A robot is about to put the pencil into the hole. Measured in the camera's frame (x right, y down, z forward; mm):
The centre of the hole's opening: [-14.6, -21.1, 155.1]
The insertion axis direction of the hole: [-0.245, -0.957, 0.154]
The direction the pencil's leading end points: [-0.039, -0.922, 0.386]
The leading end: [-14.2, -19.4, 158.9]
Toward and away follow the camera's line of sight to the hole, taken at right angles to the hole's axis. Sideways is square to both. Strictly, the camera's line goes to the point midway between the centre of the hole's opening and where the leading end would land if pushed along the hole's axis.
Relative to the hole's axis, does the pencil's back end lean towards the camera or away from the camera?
Towards
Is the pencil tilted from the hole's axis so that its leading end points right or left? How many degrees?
Right, 12 degrees
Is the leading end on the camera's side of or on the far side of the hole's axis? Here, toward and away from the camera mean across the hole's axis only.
Far side
